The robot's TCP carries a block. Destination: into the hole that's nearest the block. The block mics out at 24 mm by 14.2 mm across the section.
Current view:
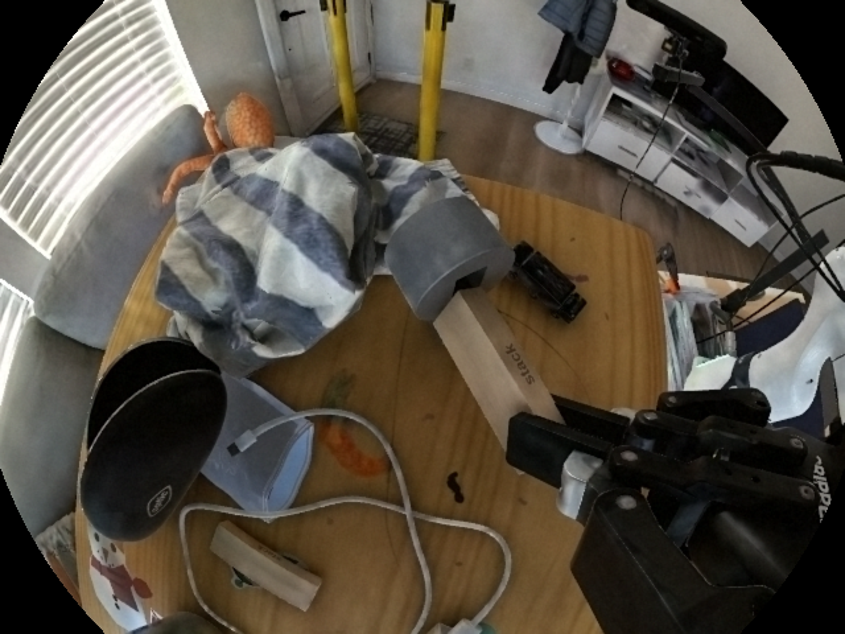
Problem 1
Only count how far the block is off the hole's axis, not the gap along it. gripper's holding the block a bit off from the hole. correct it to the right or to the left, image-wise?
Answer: to the right

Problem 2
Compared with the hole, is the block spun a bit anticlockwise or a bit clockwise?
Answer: clockwise

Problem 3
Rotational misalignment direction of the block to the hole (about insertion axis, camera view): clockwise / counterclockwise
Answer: clockwise

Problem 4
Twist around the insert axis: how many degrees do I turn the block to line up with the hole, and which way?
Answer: 26.8°, counterclockwise

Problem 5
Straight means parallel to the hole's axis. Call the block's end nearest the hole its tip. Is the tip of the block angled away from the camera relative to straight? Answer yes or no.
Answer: yes
